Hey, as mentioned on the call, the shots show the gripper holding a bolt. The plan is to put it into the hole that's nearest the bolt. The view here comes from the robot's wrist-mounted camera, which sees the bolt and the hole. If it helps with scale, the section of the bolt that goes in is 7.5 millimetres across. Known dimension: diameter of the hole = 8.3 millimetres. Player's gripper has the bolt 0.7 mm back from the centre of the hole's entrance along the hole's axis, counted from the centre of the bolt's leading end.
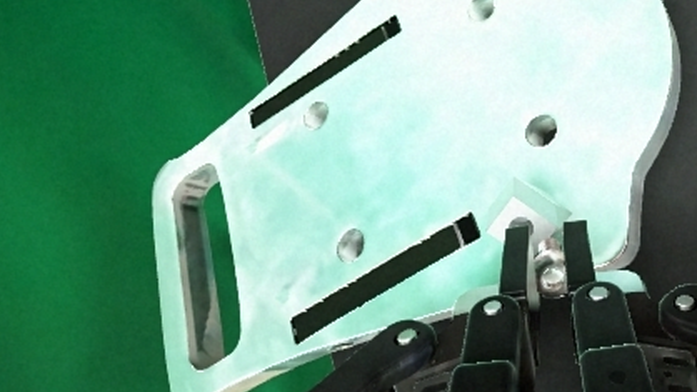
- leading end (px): (550, 249)
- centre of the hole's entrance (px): (520, 228)
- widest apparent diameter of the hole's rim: 26 px
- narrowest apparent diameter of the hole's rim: 24 px
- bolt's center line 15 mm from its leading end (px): (551, 267)
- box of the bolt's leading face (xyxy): [538, 237, 561, 260]
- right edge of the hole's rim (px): (533, 227)
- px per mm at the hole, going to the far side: 2.9
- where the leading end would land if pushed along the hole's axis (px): (550, 248)
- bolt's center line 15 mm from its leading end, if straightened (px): (552, 271)
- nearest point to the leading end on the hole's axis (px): (520, 229)
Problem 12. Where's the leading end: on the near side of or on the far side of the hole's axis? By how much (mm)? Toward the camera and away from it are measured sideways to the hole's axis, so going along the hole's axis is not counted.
7.4 mm to the far side
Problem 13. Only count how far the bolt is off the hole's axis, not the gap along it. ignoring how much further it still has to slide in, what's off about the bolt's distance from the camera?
it's too far
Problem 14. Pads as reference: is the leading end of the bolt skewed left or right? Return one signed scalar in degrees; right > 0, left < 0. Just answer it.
-2
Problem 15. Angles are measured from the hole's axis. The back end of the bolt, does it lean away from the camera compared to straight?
No
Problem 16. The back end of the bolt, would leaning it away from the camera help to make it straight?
Yes
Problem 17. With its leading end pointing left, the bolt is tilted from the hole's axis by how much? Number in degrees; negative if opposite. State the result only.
-1
